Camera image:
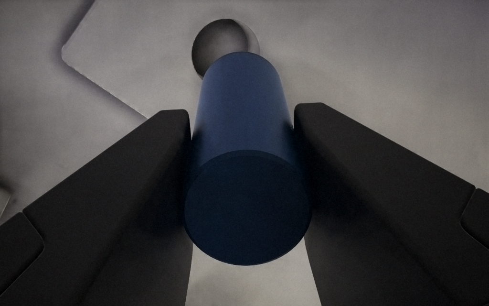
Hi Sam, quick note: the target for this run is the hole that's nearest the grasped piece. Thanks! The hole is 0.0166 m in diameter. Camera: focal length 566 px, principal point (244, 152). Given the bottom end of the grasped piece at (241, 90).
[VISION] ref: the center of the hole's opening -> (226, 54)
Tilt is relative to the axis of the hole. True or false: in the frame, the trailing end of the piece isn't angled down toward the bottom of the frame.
False
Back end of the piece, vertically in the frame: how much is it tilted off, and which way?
7°, down
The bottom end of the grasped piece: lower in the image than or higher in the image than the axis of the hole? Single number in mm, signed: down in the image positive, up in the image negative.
3.9
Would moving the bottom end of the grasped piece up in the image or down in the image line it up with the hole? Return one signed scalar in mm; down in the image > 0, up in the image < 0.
-3.9
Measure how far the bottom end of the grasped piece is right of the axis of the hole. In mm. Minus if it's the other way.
-2.0
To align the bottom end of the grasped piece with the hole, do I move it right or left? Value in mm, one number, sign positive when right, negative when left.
2.0
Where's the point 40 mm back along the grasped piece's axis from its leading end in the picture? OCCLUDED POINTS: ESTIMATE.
(245, 180)
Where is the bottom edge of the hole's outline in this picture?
(226, 89)
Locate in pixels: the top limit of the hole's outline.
(226, 18)
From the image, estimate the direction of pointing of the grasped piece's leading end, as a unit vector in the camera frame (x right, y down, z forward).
[-0.02, -0.40, 0.92]
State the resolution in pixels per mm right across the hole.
4.1
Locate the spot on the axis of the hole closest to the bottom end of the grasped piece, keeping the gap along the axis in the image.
(251, 70)
